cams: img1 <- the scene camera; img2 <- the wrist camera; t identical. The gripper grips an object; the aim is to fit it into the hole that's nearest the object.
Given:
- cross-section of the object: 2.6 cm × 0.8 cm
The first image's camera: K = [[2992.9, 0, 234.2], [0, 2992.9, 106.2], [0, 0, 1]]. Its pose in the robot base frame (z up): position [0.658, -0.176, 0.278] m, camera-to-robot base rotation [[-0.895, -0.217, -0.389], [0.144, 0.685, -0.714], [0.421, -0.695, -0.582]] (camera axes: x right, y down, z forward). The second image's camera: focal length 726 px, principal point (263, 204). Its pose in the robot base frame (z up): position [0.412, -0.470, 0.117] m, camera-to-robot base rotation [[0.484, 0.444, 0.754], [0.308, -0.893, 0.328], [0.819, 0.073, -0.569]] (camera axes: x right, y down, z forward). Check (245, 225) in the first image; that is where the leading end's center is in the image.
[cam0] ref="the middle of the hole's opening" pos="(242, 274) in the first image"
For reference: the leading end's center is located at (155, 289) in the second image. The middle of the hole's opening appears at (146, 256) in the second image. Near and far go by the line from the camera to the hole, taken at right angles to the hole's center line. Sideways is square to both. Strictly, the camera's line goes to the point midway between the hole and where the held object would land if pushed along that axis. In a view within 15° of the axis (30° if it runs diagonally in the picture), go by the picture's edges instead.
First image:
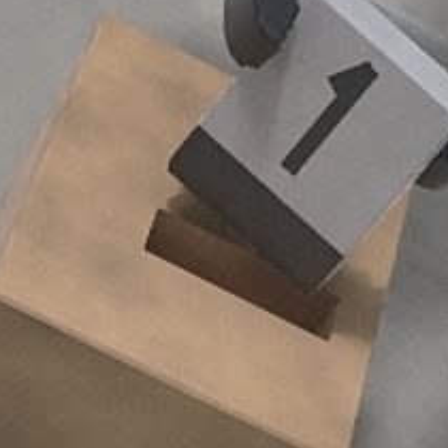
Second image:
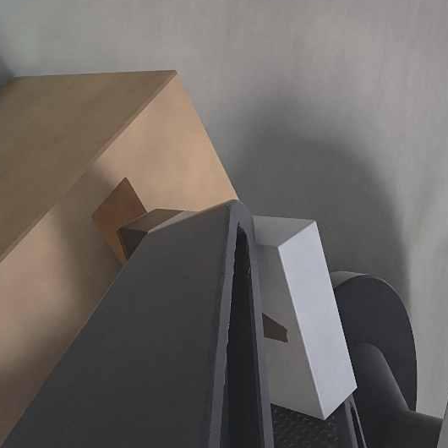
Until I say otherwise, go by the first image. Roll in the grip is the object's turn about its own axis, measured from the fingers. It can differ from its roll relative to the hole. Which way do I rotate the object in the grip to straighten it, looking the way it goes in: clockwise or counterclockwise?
counterclockwise
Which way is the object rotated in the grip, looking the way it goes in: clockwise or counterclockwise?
clockwise
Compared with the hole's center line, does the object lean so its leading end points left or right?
Left
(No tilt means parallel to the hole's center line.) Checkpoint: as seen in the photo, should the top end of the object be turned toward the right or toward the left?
left
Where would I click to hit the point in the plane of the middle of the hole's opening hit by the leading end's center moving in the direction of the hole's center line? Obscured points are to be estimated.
(232, 245)
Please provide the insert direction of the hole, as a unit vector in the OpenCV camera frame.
[-0.42, 0.70, 0.58]
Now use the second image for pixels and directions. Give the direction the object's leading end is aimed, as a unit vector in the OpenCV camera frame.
[-0.72, -0.04, 0.69]
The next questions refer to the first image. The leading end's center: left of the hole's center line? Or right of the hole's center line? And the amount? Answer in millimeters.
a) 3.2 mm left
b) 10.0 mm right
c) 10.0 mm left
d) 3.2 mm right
a
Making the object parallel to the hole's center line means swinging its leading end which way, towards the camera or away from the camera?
Away
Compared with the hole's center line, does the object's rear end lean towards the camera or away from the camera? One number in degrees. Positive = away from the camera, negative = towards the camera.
6.5
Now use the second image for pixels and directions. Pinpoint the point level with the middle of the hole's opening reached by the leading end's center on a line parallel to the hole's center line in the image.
(137, 286)
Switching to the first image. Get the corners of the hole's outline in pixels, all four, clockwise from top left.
(158, 206), (340, 298), (328, 342), (142, 249)
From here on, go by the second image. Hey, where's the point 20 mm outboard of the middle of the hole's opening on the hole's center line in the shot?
(241, 271)
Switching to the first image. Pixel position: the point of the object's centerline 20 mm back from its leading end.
(329, 123)
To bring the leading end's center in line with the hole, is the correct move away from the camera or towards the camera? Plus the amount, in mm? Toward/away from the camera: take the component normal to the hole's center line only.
4.1 mm towards
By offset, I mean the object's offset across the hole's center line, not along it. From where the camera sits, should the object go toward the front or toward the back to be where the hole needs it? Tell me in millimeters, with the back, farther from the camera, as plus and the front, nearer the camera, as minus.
-4.1 mm
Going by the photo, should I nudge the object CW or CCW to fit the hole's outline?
Nudge it 18.3° CCW.
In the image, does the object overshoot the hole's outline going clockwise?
Yes.
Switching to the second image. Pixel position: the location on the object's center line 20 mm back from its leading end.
(240, 306)
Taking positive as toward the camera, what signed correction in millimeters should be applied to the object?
-0.7 mm
